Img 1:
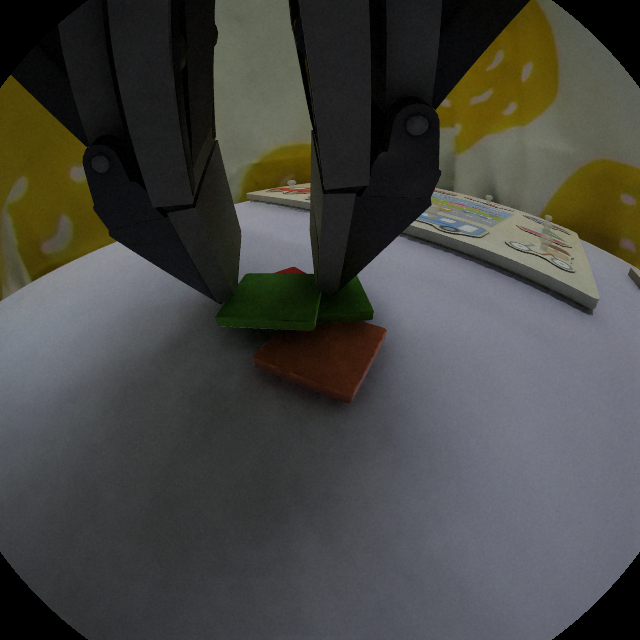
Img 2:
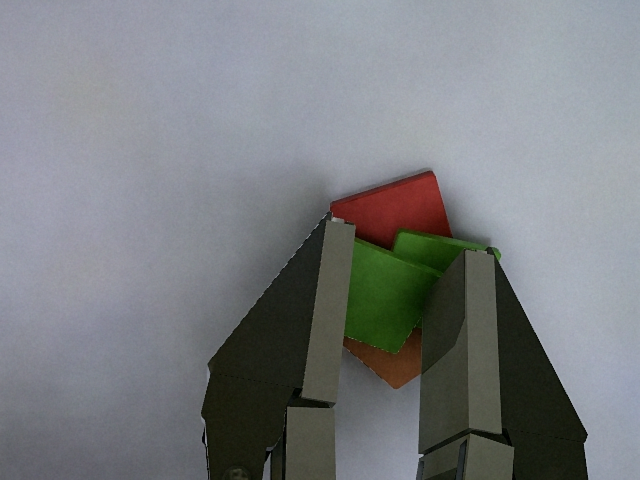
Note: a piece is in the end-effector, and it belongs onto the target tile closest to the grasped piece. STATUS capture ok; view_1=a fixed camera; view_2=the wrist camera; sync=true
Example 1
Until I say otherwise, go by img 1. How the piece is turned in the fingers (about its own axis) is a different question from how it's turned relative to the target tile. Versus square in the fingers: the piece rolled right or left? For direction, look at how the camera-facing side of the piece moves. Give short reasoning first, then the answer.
Across its leading end, its midline runs from (233, 301) to (319, 303)
Square in the fingers, that would run from (230, 305) to (319, 298)
So it's rolled about 11° left
Answer: Left

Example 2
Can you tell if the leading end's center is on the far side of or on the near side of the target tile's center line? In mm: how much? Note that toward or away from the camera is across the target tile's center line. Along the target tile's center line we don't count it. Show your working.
Img 1: leading end at (274, 302), target tile at (322, 290)
Img 2: leading end at (373, 294), target tile at (434, 287)
Let g be the gap along the axis, d the offset away from img 1's camera, and s the offset to the right in img 1
s ≈ -14.2 mm
In img 1 it looks -2.9 mm out along the axis: 0.88 g + 0.48 d + 0.05 s = -2.9
In img 2 it looks -2.4 mm out along the axis: 0.57 g - 0.69 d + 0.44 s = -2.4
Solving: g = 0.4 mm, d = -5.3 mm
Answer: Near side, 5.3 mm

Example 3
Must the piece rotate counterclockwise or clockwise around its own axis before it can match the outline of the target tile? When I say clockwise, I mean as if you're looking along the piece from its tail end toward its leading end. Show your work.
Across its leading end, its midline runs from (233, 301) to (319, 303)
Matched to the target tile, that would run from (231, 305) to (319, 298)
So it's rolled about 11° clockwise
Answer: Counterclockwise

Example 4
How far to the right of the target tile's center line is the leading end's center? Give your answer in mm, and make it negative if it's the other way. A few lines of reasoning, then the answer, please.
Leading end at (274, 302), target tile at (322, 290)
Gap along the axis ≈ 0.3 mm
Pushed straight on, it lands at (274, 302)
Its miss has a component of 48.6 px left
Scale that way ≈ 3.42 px/mm
Offset = 48.6 / 3.42 = 14.2 mm
Answer: -14.2
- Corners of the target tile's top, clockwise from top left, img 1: (281, 275), (355, 271), (375, 311), (278, 317)
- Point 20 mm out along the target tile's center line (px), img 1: (321, 226)
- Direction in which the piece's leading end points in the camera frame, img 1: [0.02, 0.82, 0.58]
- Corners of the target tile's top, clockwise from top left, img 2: (399, 231), (503, 253), (465, 337), (369, 318)
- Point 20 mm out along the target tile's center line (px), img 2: (449, 338)
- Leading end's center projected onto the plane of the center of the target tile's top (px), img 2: (373, 293)
